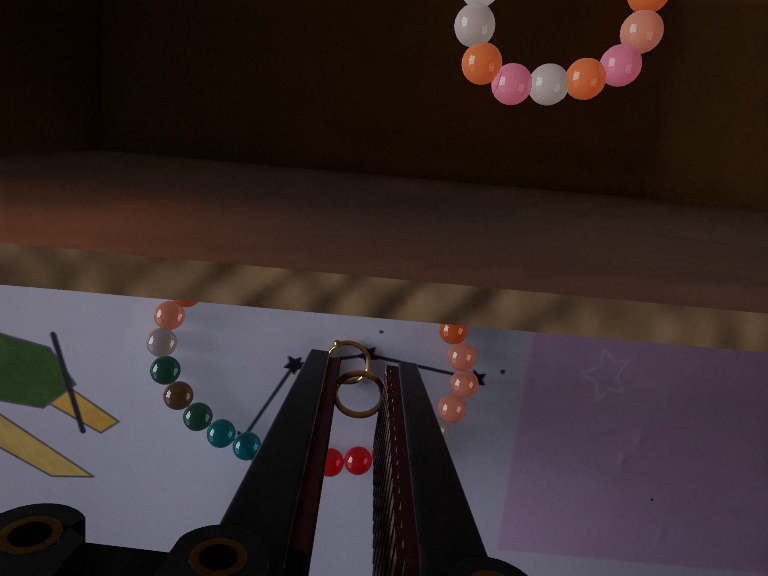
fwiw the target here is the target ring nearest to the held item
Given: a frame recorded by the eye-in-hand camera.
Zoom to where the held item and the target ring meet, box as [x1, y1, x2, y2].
[280, 300, 420, 440]
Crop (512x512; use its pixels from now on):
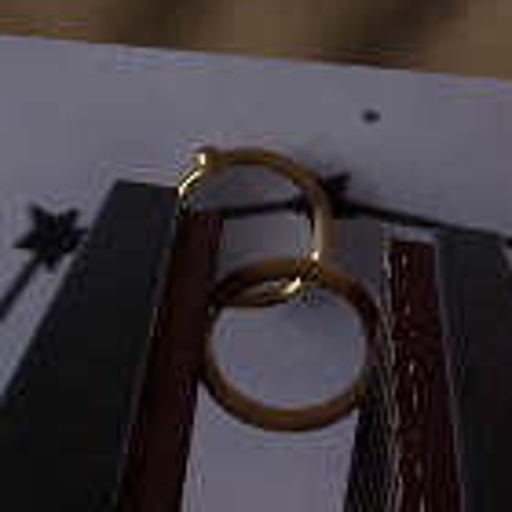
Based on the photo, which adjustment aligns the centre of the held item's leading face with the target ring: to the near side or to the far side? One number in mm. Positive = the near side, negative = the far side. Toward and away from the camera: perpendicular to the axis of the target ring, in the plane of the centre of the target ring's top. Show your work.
Leading end at (295, 335), target ring at (244, 229)
Gap along the axis ≈ 18.1 mm
Pushed straight on, it lands at (301, 240)
Its miss has a component of 5.2 px to the far side
Scale that way ≈ 12.74 px/mm
Offset = 5.2 / 12.74 = 0.4 mm
So: 0.4
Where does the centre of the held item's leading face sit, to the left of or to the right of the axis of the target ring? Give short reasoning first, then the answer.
Leading end at (295, 335), target ring at (244, 229)
Gap along the axis ≈ 18.1 mm
Pushed straight on, it lands at (301, 240)
Its miss has a component of 58.3 px right
Scale that way ≈ 13.44 px/mm
Offset = 58.3 / 13.44 = 4.3 mm
So: Right
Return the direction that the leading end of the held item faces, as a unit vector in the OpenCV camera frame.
[0.00, -0.33, 0.94]
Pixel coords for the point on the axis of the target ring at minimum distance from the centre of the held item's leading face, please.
(230, 322)
